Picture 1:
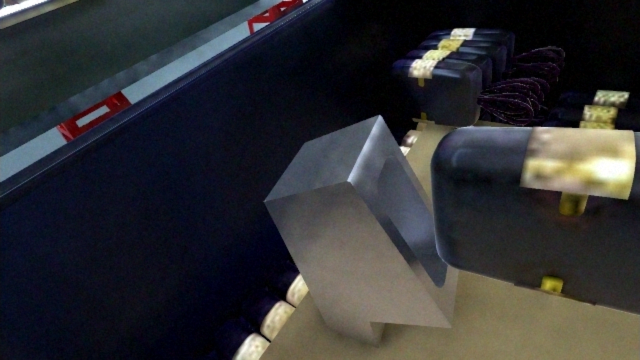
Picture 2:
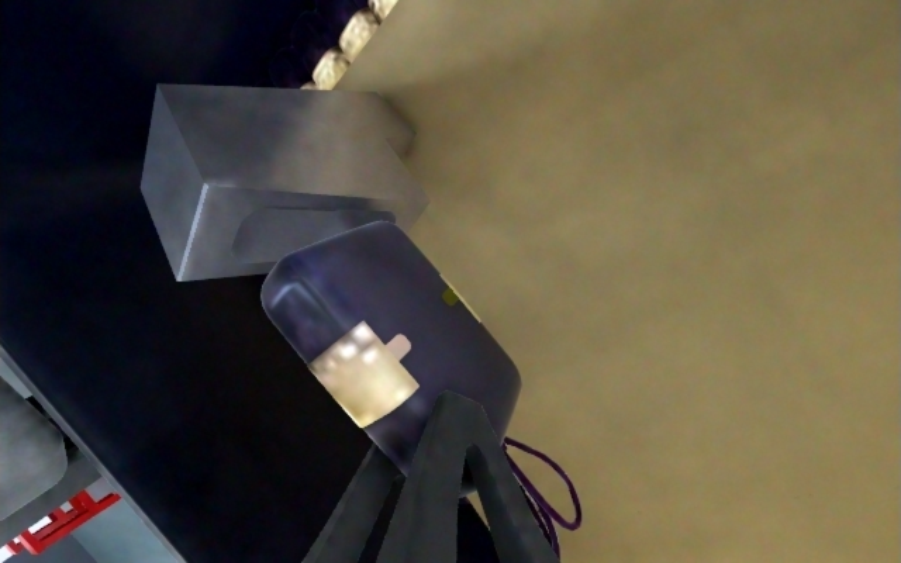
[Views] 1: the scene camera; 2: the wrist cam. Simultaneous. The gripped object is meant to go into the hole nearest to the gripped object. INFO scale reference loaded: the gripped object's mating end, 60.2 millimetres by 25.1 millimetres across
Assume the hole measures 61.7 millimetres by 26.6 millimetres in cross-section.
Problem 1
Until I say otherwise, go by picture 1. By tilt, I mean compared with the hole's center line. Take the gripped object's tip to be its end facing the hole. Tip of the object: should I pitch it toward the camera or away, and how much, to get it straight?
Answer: Away, 8°
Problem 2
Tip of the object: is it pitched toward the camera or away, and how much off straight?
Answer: Toward, 8°
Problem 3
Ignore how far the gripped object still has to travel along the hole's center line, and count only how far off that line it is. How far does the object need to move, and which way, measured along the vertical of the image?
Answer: 8.4 mm toward the bottom
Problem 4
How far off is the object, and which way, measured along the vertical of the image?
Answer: 8.4 mm toward the top
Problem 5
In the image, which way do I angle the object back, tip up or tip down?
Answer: Tip down
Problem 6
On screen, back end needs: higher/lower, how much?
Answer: Higher, 18°
